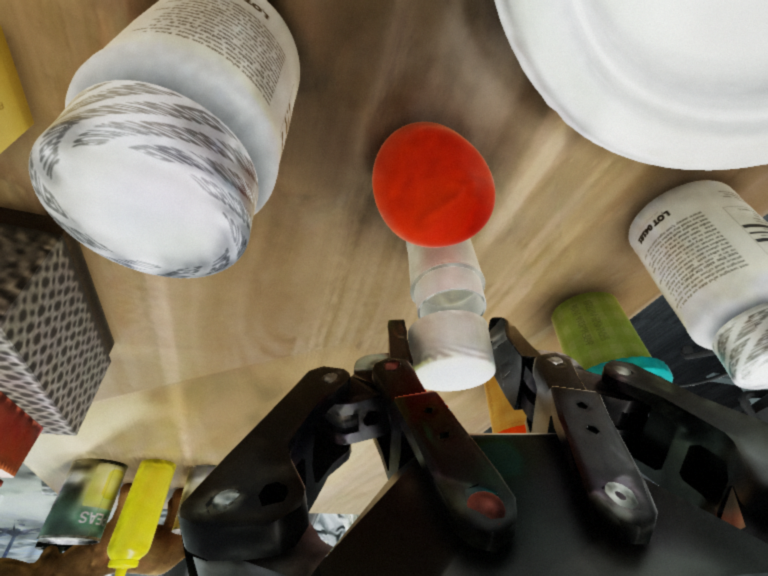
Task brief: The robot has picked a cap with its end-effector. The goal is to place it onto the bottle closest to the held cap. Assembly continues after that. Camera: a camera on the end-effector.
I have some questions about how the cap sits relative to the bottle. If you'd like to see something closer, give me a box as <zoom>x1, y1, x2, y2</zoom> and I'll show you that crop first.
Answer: <zoom>340, 250, 500, 410</zoom>
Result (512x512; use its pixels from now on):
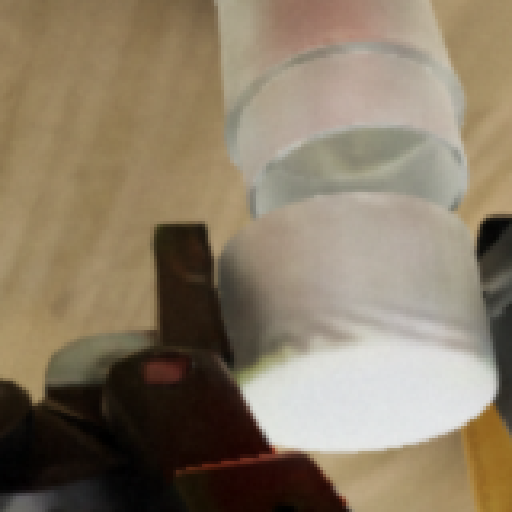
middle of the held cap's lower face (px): (343, 260)
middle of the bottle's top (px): (357, 196)
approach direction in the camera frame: [-0.03, -0.76, 0.65]
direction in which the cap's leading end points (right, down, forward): [-0.03, -0.81, 0.59]
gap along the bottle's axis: 10 mm
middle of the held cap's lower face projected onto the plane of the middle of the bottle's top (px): (333, 200)
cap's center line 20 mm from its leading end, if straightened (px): (366, 400)
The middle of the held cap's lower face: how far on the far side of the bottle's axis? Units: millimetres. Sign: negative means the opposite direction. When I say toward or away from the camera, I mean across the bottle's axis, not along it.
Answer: 0
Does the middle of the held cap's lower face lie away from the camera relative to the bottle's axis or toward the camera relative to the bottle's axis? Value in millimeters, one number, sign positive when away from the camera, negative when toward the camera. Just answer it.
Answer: 0
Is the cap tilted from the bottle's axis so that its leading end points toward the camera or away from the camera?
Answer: toward
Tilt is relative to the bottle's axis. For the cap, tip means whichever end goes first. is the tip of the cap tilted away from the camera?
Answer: no
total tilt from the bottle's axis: 5 deg
